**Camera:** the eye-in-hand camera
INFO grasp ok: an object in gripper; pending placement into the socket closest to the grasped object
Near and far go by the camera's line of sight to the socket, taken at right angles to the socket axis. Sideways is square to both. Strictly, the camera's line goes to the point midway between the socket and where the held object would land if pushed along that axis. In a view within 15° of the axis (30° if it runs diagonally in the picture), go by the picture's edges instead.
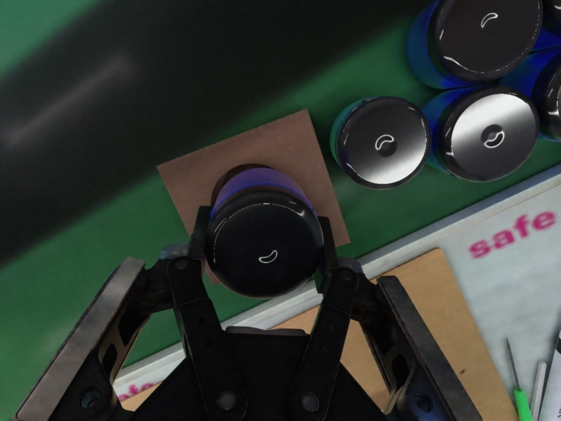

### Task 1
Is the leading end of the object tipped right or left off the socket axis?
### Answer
left
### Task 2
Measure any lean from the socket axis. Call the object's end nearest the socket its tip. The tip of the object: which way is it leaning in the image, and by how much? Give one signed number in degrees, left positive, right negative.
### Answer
8°
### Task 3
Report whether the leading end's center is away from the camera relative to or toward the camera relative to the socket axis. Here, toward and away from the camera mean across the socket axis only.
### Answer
toward
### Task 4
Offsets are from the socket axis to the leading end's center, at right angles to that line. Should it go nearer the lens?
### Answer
No
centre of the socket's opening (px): [254, 207]
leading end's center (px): [262, 213]
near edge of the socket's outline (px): [270, 166]
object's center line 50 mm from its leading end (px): [265, 248]
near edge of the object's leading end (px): [279, 170]
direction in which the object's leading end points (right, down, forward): [-0.09, -0.33, 0.94]
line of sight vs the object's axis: 20 degrees
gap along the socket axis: 15 mm
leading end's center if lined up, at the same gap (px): [250, 214]
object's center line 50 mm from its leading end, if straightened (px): [250, 245]
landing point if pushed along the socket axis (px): [264, 206]
